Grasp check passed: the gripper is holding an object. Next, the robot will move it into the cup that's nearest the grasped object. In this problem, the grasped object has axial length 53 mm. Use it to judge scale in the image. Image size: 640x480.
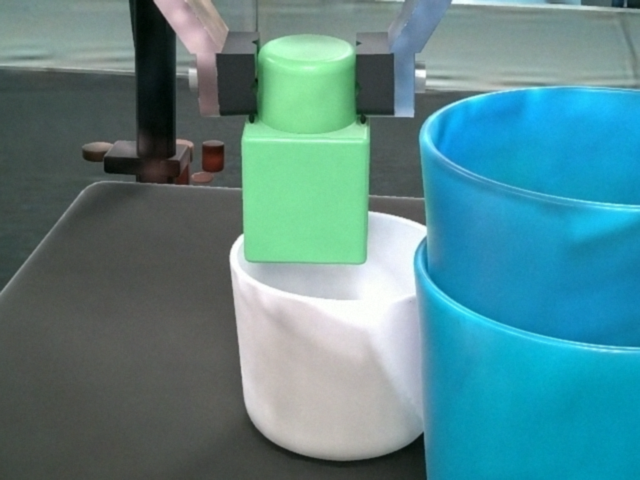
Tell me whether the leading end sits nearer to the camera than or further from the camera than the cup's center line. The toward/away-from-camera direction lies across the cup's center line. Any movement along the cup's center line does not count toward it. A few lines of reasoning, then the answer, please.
Leading end at (307, 237), cup at (345, 254)
Gap along the axis ≈ 8.2 mm
Pushed straight in, it lands at (307, 265)
Its miss has a component of 11.8 px nearer to the camera
Scale that way ≈ 1.47 px/mm
Offset = 11.8 / 1.47 = 8.0 mm
Answer: Nearer
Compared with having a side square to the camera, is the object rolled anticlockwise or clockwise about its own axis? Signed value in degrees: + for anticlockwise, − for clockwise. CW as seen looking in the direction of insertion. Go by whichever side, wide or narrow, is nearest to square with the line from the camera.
-3
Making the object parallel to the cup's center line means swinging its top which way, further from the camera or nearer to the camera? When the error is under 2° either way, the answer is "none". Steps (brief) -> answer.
If it were straight, the object would be seen about 67° from end-on
It's seen about 63° from end-on
Its top leans 67 - 63 = 4° nearer to the camera, so its leading end points further from the camera
Answer: Further
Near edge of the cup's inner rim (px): (345, 301)
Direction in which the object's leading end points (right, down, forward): [-0.01, 0.89, 0.46]
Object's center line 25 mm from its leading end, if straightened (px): (309, 148)
